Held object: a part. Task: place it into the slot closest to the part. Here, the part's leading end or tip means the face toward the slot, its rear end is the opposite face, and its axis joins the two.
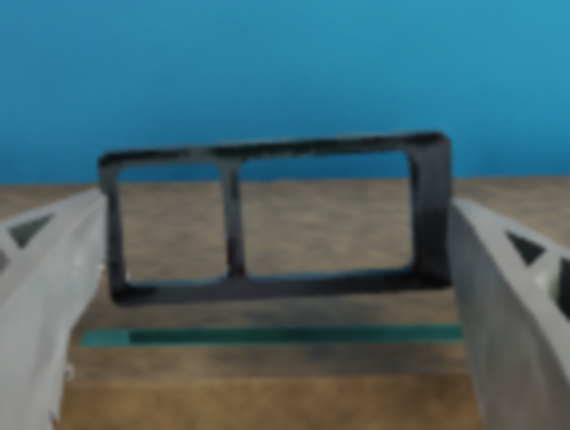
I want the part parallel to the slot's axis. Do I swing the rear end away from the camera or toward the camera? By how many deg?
Toward, 1°

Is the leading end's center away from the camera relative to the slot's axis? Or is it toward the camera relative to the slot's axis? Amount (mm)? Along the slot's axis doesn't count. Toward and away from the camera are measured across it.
Toward, 0.5 mm

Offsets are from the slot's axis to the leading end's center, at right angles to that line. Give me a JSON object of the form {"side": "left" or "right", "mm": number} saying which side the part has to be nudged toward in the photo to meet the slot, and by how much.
{"side": "right", "mm": 2.1}

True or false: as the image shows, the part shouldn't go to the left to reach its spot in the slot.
True

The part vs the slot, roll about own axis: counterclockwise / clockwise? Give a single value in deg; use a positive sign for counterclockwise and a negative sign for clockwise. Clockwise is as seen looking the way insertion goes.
6

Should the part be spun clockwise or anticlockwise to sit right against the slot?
clockwise

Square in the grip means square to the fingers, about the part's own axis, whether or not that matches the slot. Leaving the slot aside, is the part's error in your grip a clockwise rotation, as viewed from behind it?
No

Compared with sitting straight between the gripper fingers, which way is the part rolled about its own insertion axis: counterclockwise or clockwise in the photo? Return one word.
counterclockwise
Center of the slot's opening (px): (308, 334)
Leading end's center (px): (284, 295)
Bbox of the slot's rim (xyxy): [126, 325, 491, 344]
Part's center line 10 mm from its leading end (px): (282, 185)
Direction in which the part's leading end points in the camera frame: [0.01, 0.99, 0.12]
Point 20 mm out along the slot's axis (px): (305, 117)
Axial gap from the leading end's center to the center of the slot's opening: 3.9 mm
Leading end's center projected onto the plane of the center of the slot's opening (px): (284, 337)
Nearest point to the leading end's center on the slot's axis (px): (308, 292)
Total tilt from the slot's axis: 1°
